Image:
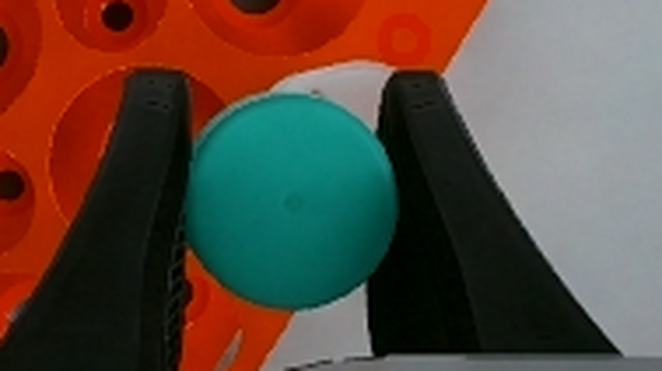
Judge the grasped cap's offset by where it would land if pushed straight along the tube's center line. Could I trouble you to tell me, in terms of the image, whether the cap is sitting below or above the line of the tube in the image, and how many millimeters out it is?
Below, 5.7 mm
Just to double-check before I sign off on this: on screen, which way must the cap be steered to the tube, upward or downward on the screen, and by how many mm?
Upward, 5.7 mm
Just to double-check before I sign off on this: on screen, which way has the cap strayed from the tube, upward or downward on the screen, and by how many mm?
Downward, 5.7 mm
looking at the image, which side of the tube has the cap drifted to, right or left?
left
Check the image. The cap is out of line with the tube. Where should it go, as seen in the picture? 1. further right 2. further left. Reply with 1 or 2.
1
